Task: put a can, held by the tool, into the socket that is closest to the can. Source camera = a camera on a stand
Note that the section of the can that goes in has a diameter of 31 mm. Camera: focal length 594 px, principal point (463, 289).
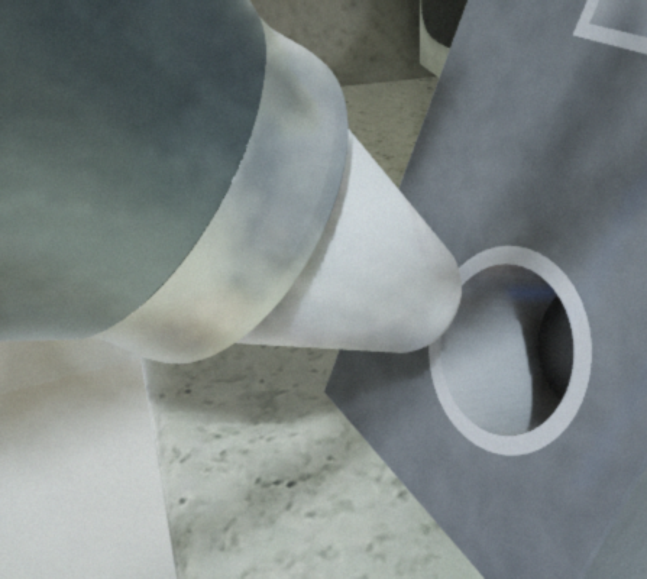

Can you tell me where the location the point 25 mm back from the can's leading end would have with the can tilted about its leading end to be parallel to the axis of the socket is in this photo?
(281, 293)

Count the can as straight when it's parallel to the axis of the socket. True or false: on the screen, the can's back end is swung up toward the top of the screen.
True

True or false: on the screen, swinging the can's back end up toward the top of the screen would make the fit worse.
True

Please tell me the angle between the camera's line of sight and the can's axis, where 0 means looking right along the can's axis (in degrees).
41°

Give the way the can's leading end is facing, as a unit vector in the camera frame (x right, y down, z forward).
[0.53, 0.31, 0.79]

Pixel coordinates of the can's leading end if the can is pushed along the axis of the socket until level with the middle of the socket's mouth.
(516, 307)

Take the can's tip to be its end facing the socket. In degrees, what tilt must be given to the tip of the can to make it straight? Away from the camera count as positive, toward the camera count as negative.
-9°

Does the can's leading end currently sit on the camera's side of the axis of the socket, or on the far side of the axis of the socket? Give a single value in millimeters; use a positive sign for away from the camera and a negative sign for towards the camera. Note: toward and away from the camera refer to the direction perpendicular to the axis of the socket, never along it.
-3.7

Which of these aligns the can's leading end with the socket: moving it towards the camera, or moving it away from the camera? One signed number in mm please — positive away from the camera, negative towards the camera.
3.7

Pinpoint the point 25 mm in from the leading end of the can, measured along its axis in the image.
(307, 243)

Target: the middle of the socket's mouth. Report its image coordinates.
(500, 349)

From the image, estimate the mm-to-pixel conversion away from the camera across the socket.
4.0

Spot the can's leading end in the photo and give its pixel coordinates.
(422, 301)

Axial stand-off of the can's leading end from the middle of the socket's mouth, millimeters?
24.5 mm
